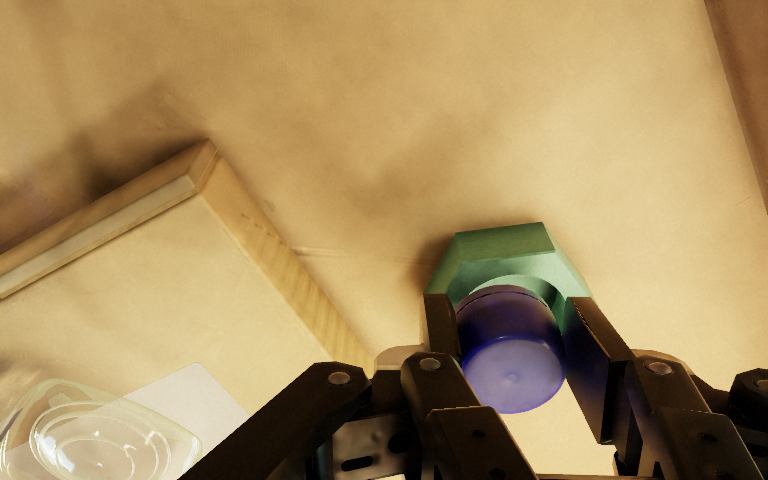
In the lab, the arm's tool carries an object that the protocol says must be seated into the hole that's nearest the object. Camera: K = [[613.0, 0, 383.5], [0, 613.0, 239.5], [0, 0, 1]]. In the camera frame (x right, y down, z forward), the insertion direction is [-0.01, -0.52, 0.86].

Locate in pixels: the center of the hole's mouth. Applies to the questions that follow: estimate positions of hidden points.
(511, 320)
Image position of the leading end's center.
(499, 325)
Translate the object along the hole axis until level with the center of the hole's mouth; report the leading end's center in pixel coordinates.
(492, 297)
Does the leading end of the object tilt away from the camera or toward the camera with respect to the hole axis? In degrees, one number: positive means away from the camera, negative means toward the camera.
1
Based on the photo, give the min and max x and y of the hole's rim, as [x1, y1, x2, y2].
[455, 274, 567, 362]
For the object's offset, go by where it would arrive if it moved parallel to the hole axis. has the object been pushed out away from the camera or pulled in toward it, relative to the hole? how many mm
pulled in toward the camera, 10.5 mm
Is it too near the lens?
Yes
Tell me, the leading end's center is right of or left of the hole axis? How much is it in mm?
Left, 3.8 mm
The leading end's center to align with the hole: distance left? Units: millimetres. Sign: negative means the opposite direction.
-3.8
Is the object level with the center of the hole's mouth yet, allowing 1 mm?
No
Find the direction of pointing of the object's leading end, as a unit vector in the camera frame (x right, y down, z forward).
[0.01, -0.51, 0.86]
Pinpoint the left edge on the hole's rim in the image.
(457, 334)
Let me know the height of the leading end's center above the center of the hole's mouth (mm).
13.1 mm
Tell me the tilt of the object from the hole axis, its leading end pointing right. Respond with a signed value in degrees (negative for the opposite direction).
1
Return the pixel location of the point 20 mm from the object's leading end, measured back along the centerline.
(510, 373)
